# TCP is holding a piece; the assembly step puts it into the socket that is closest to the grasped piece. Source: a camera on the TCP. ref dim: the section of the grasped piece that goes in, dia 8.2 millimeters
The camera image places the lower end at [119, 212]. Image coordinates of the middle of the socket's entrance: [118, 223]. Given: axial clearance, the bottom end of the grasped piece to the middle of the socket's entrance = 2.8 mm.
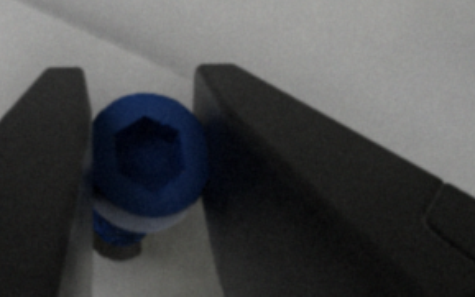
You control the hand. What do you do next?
Move the piece 0.7 mm toward the bottom of the picture. Then slide it straight in.
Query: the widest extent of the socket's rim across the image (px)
74
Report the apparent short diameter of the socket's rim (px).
69
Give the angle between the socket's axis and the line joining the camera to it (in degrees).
14
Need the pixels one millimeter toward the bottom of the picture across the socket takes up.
8.1
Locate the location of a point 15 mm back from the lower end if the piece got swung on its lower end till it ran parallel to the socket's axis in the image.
[132, 181]
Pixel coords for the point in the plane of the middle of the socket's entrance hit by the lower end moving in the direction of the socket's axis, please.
[117, 217]
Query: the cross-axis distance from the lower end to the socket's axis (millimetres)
0.7
